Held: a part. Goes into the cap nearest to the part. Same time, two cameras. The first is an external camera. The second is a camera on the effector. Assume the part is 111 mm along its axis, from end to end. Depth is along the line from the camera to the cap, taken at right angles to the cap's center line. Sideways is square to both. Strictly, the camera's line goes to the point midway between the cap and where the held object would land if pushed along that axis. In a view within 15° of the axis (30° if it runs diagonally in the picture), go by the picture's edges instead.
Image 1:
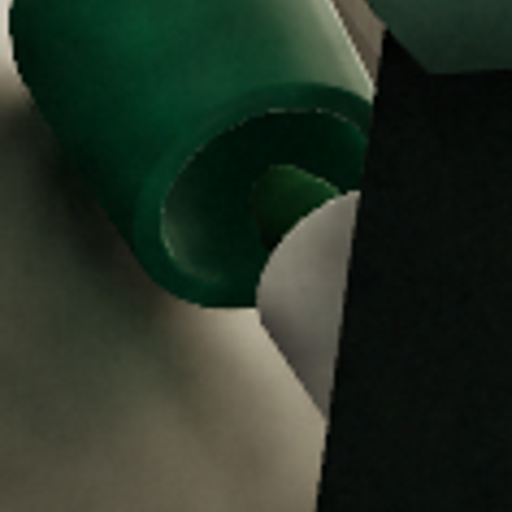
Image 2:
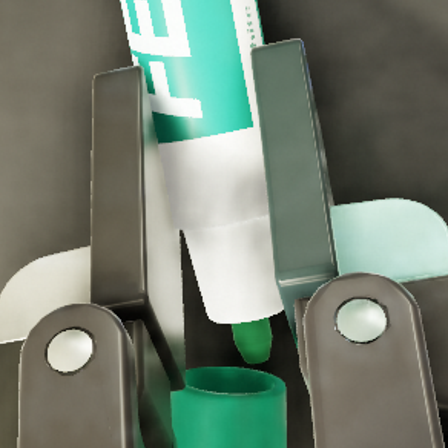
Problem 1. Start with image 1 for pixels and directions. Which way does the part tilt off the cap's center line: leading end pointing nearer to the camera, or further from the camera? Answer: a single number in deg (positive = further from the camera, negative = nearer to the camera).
-12
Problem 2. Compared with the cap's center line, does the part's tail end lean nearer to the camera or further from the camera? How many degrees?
further, 12°
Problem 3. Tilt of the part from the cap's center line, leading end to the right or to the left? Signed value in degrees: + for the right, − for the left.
-6
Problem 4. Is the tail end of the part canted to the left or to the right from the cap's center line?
right
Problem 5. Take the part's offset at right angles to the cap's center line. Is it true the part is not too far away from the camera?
Yes
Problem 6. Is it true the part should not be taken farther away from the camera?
No
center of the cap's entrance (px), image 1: (271, 201)
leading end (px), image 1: (271, 184)
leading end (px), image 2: (257, 361)
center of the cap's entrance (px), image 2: (229, 380)
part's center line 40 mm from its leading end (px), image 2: (202, 76)
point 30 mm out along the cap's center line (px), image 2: (240, 167)
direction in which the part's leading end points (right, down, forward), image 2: [0.20, 0.98, 0.09]
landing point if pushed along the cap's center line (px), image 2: (256, 385)
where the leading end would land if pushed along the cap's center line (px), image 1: (249, 151)
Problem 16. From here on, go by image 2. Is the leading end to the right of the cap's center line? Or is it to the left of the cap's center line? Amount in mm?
right, 3.8 mm
